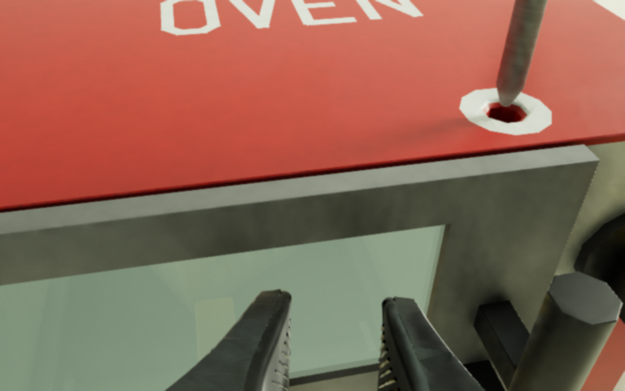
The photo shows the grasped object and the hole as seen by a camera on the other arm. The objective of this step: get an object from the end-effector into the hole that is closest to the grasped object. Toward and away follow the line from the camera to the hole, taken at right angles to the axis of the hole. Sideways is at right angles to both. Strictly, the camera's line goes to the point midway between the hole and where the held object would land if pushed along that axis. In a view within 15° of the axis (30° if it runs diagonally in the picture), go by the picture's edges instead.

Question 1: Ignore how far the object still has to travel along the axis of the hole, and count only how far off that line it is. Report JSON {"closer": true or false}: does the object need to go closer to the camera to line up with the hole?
{"closer": false}
